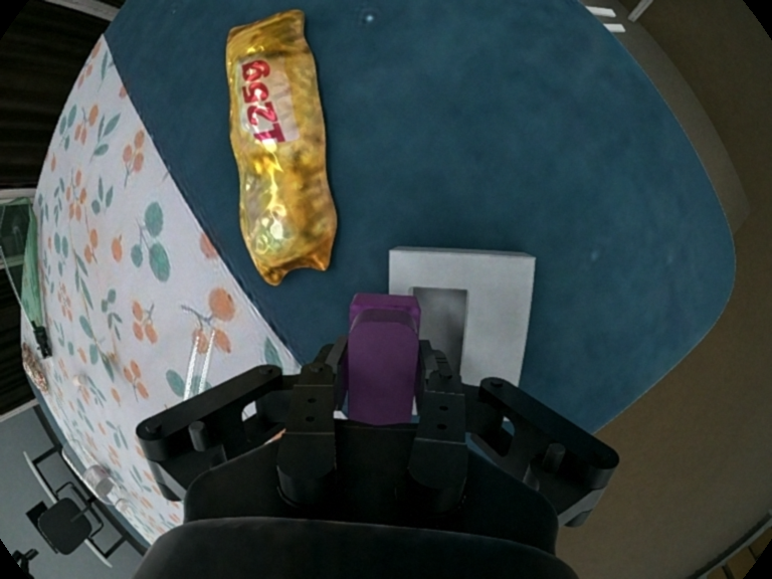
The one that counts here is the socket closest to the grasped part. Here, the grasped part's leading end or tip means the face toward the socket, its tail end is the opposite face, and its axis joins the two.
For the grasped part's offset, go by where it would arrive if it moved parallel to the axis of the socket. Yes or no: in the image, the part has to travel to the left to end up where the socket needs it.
No
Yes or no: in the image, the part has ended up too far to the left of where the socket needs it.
Yes
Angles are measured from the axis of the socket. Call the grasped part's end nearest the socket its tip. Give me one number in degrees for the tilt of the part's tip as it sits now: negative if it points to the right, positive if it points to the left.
+11°
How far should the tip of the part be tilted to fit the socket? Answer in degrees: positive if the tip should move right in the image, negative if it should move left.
+11°
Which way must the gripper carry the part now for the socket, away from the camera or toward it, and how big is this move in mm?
Toward the camera, 8.7 mm.
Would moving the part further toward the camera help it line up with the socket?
Yes
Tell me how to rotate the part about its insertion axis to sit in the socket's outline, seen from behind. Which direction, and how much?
Counterclockwise, 2 degrees
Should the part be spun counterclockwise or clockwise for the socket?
Counterclockwise
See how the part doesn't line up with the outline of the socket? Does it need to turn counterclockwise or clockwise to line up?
counterclockwise
